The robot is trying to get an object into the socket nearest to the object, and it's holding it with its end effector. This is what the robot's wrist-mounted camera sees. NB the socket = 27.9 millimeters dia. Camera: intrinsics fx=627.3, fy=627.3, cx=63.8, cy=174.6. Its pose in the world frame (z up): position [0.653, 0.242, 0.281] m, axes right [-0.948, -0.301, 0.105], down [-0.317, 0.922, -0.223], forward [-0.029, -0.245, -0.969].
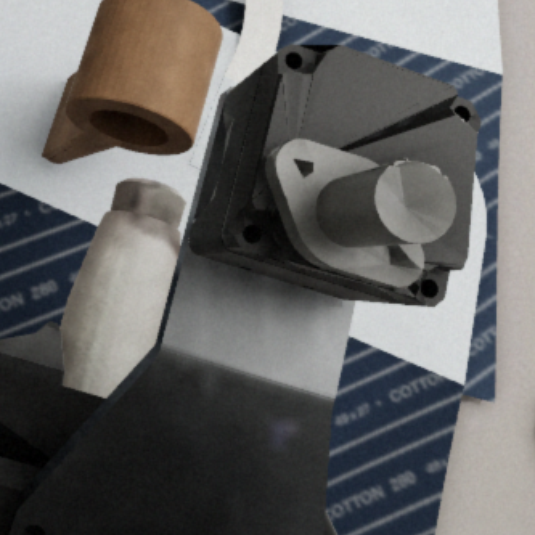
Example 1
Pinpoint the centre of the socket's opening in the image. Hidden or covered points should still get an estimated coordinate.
(127, 128)
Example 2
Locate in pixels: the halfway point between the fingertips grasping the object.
(96, 354)
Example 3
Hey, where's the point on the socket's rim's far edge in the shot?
(125, 142)
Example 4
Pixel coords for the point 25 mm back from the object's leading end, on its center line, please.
(131, 264)
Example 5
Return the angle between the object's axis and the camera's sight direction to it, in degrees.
73
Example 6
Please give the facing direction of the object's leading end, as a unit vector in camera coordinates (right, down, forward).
[0.29, -0.92, 0.27]
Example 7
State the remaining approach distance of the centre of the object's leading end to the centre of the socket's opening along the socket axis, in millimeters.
19.3 mm
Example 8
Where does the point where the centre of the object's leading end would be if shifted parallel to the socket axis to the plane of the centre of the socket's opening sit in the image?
(168, 133)
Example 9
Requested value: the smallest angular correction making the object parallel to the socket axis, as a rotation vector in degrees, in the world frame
[-1, 0, 0]
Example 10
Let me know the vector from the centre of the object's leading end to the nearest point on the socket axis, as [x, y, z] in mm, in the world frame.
[12.1, 0.0, -8.3]
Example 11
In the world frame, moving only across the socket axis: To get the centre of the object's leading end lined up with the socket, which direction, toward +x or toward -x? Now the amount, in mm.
12.1 mm +x
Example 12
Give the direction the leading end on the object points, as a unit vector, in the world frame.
[0.01, -1.00, -0.02]
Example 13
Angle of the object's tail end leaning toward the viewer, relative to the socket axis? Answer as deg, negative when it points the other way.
1
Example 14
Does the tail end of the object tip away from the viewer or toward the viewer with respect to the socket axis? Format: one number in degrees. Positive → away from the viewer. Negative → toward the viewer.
-1
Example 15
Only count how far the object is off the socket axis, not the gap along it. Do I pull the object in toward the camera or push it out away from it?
Push it out away from the camera, 6.5 mm.
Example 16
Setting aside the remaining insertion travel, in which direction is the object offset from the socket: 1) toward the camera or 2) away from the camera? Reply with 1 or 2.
1
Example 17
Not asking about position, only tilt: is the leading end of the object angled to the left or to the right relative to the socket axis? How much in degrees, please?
1° left
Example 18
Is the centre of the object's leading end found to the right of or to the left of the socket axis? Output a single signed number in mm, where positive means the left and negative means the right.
-13.1
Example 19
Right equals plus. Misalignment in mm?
13.1 mm
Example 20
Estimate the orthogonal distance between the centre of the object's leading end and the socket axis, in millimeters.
14.6
